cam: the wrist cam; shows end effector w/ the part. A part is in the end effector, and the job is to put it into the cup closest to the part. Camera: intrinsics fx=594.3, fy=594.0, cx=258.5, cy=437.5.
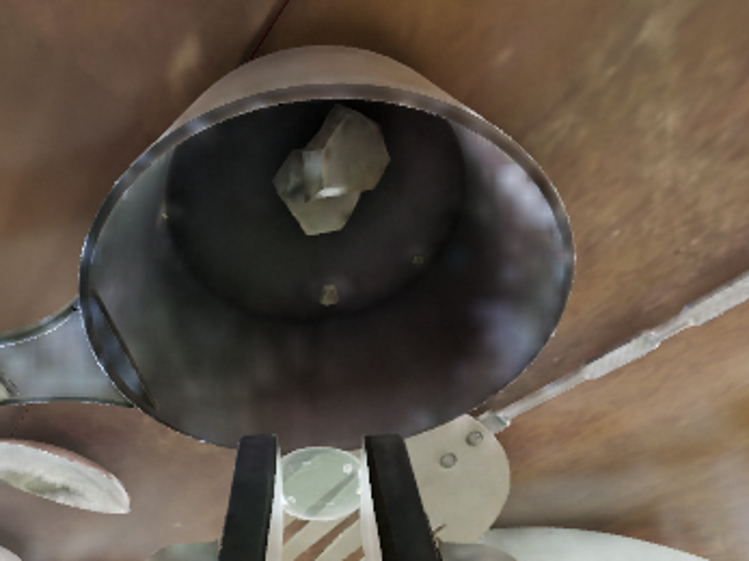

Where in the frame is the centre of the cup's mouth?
[317, 331]

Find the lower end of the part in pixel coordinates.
[318, 468]

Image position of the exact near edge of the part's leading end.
[318, 441]

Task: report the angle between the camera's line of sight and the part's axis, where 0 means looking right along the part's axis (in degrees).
57

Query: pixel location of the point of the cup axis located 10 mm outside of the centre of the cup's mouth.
[318, 370]

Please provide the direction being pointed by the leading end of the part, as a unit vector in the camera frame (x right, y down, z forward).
[0.04, -0.81, 0.58]

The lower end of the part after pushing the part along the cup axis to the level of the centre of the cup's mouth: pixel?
[317, 387]

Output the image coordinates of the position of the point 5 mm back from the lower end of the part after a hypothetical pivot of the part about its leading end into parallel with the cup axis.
[318, 491]

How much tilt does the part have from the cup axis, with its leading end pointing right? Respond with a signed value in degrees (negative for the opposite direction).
-1

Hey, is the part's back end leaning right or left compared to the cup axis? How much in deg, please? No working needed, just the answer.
1° right

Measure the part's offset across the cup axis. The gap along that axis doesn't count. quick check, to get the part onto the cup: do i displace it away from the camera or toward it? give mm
toward the camera, 15.9 mm

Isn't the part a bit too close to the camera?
No
